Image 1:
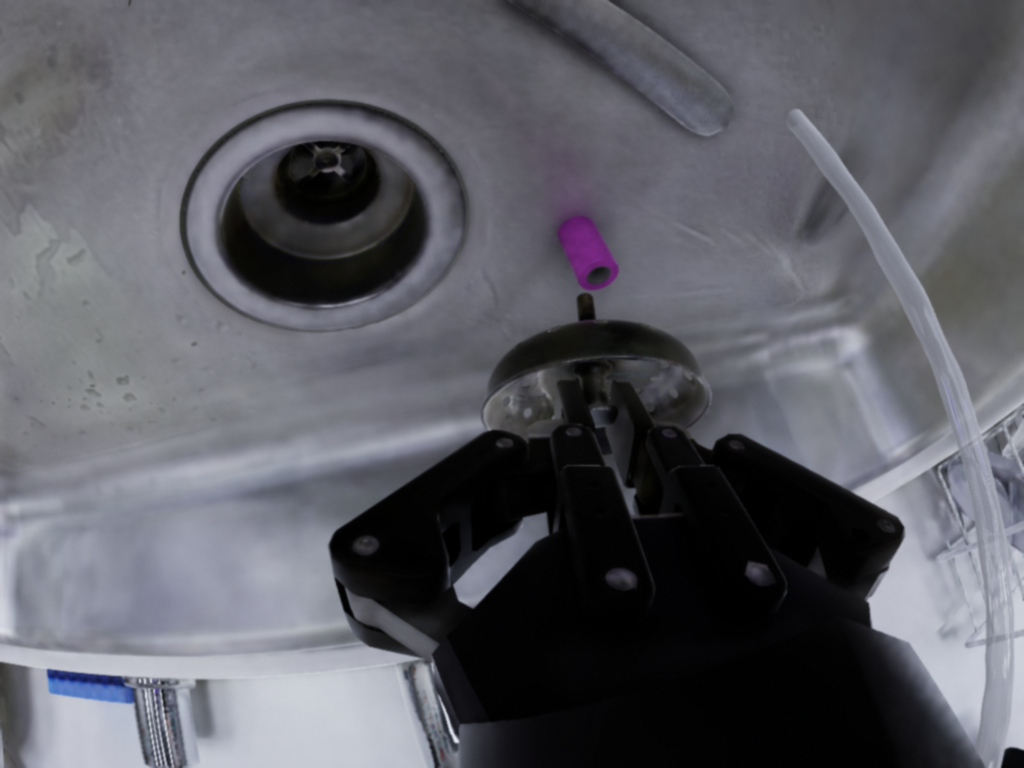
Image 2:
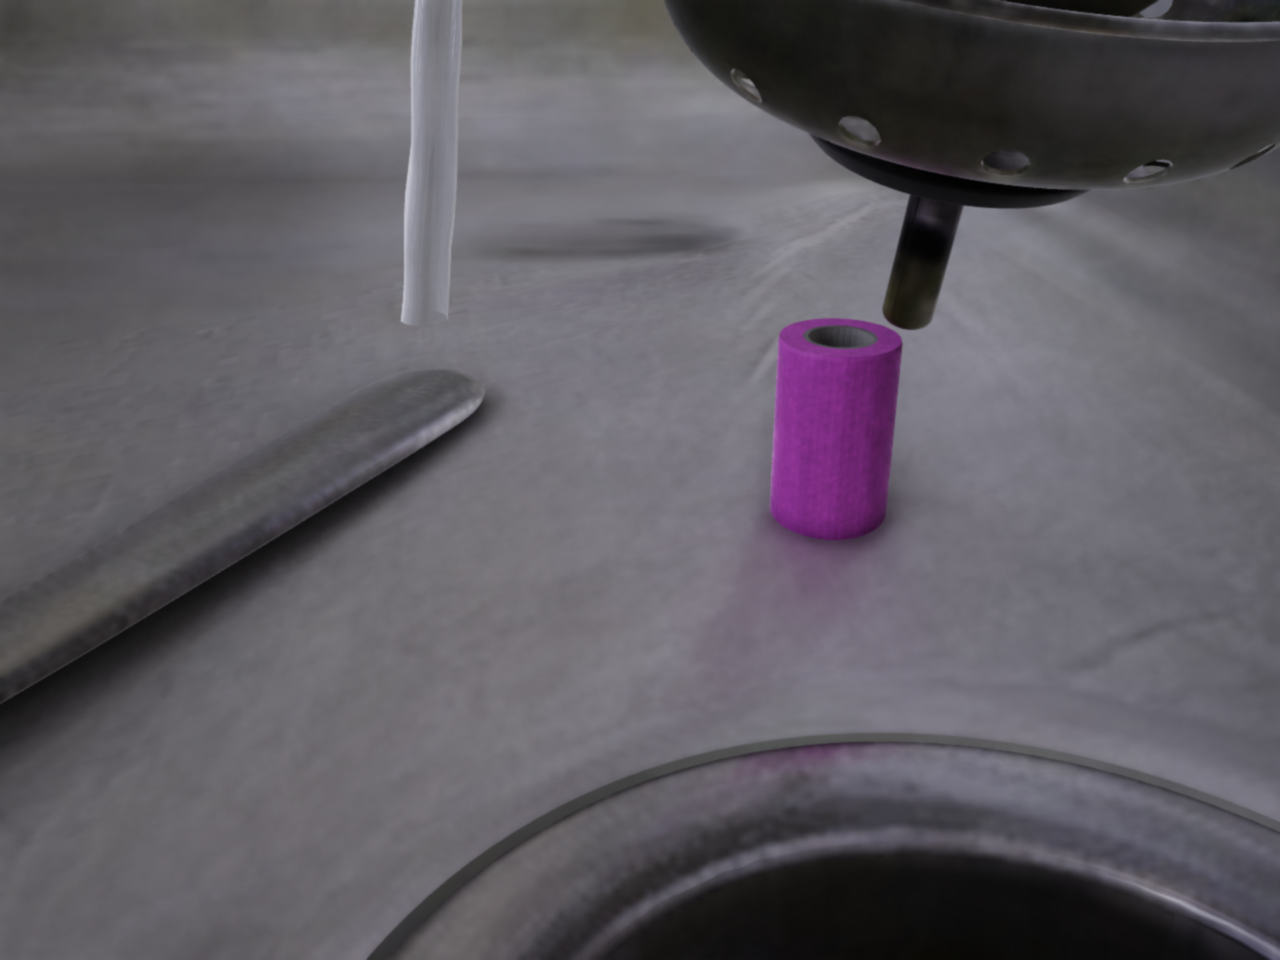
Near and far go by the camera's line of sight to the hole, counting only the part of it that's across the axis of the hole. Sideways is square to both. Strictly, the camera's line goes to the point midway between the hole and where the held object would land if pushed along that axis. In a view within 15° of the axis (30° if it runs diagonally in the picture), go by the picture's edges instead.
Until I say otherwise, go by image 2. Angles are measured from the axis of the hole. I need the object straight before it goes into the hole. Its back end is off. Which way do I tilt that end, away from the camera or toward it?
Away from the camera.
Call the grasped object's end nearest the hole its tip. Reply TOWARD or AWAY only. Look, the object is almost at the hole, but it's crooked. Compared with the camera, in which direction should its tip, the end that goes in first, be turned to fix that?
TOWARD
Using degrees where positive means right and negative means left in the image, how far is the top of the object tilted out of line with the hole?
7.4°
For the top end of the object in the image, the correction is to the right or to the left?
left
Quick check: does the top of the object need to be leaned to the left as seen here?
Yes.
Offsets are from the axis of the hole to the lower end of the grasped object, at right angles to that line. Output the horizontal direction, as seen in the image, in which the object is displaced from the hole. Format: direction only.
right
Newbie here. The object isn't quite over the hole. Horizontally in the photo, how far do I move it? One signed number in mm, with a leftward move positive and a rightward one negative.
+8.5 mm
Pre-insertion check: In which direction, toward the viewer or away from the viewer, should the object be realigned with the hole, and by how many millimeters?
Away from the viewer, 3.9 mm
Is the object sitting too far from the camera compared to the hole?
No
